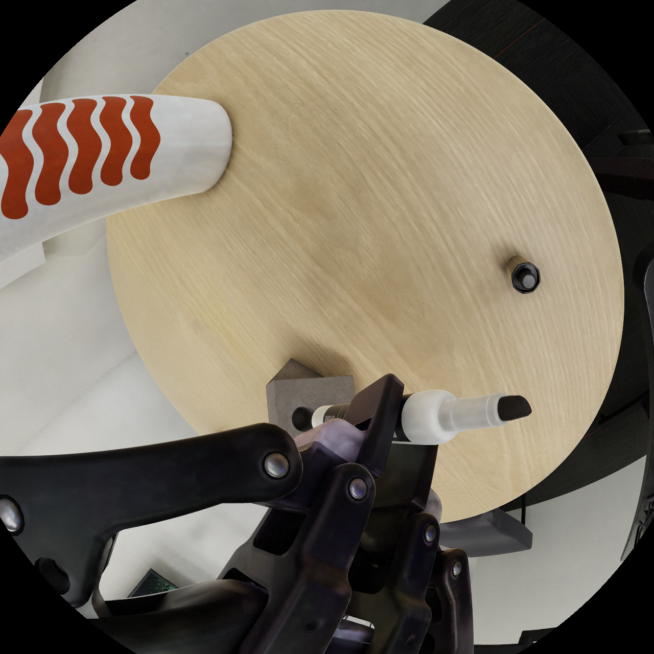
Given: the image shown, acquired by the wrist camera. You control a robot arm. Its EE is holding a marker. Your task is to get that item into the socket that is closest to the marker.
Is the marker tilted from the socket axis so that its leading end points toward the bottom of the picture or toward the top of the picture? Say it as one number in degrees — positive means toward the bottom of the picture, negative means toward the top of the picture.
0
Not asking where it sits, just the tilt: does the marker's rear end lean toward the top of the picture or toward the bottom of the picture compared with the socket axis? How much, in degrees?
0°
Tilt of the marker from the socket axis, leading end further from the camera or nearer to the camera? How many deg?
0°
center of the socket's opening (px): [304, 418]
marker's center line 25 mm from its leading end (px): [344, 421]
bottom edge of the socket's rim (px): [304, 431]
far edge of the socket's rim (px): [317, 419]
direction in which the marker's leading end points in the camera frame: [-0.37, 0.32, 0.87]
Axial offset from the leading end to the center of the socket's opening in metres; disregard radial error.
Can't tell exactly at this size: probably 0.0250 to 0.0460 m. A closer look would settle it.
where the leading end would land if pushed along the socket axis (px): [305, 420]
